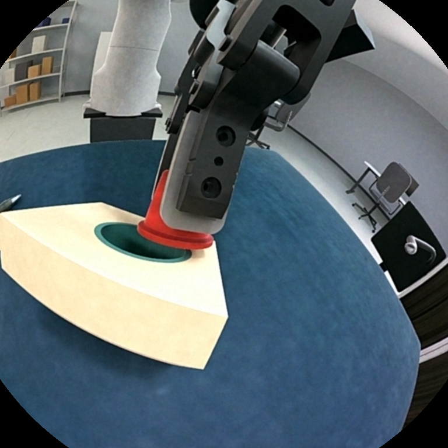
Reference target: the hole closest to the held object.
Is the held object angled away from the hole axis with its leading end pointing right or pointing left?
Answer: right

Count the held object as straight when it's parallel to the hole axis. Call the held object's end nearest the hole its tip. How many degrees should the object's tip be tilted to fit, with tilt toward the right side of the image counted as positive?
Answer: -5°

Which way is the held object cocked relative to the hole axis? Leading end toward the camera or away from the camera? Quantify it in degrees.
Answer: 1 degree away

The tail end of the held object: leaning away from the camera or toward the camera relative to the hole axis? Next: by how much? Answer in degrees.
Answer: 1 degree toward

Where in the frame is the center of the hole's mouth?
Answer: [143, 239]

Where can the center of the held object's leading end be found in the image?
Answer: [175, 235]

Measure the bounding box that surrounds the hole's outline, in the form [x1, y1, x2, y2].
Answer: [100, 223, 185, 259]

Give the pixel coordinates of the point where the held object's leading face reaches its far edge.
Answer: [175, 226]

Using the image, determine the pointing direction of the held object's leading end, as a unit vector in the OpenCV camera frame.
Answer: [-0.25, 0.96, 0.14]

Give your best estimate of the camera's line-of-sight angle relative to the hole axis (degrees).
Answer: 73

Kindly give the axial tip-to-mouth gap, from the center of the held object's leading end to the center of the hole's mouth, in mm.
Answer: 4.7

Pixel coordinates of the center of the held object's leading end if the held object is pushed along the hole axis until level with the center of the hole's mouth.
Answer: [172, 245]
